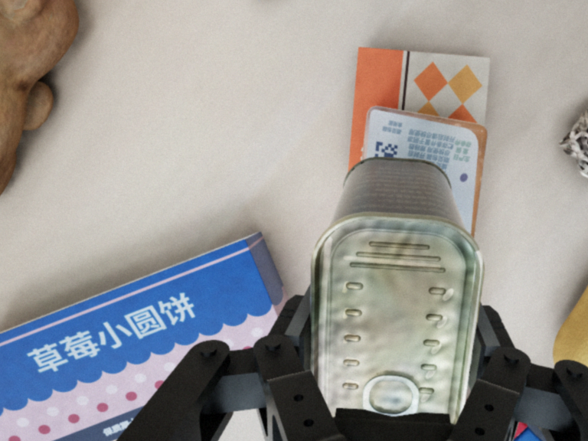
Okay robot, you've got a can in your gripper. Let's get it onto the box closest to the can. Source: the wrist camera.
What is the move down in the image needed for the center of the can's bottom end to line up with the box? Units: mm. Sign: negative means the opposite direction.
-0.2

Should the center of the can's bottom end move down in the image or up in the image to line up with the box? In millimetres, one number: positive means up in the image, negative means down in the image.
0.2

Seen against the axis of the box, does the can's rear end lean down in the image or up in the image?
Down

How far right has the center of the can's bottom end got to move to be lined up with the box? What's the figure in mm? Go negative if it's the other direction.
11.4
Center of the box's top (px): (409, 228)
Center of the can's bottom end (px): (393, 250)
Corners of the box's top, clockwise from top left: (354, 45), (493, 57), (460, 400), (329, 390)
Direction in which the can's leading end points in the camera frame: [0.01, -0.36, 0.93]
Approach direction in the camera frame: [0.00, -0.09, 1.00]

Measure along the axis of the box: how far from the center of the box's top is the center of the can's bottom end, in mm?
Unclear from nearly end-on: roughly 74 to 108 mm. A look from the side would help.
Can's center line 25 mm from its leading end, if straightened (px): (393, 259)
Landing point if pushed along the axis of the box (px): (392, 229)
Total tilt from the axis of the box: 16 degrees
